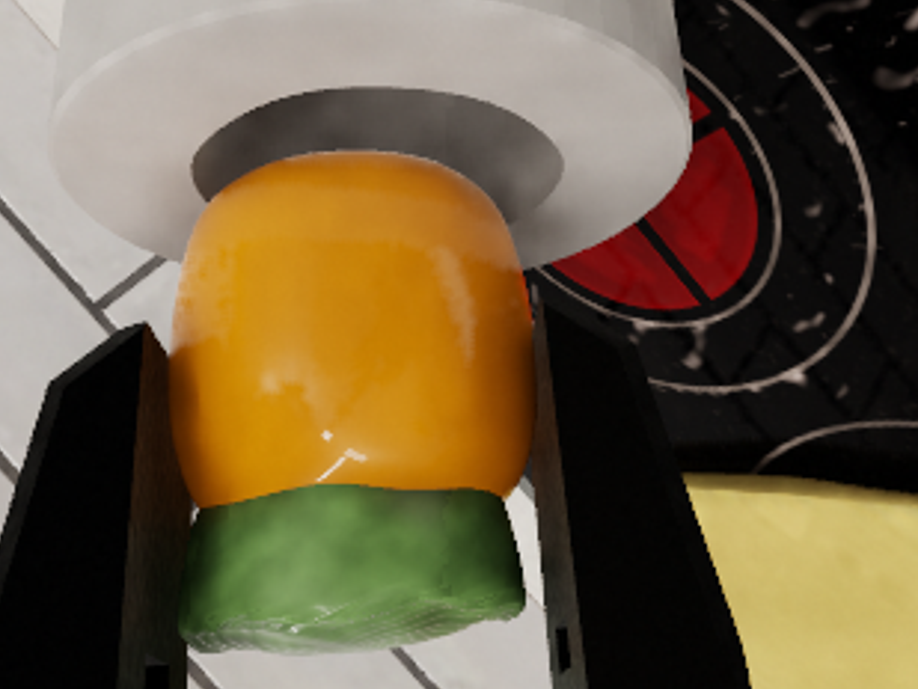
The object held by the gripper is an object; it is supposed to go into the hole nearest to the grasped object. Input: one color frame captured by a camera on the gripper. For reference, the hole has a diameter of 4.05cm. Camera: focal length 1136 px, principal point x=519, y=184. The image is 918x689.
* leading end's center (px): x=355, y=199
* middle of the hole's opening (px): x=381, y=180
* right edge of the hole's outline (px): x=561, y=177
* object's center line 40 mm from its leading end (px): x=357, y=566
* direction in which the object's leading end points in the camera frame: [-0.06, -0.91, 0.41]
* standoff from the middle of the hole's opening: 0.4 mm
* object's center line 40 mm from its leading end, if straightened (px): x=358, y=564

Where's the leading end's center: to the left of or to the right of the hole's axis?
left

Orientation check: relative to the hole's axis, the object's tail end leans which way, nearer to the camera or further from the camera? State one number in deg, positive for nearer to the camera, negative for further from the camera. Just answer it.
-1.6

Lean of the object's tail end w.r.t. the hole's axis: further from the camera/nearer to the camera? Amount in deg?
further, 1.6°

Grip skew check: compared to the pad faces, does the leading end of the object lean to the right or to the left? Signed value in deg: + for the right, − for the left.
1.4

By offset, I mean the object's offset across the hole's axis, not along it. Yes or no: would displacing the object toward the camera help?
Yes

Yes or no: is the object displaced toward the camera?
No
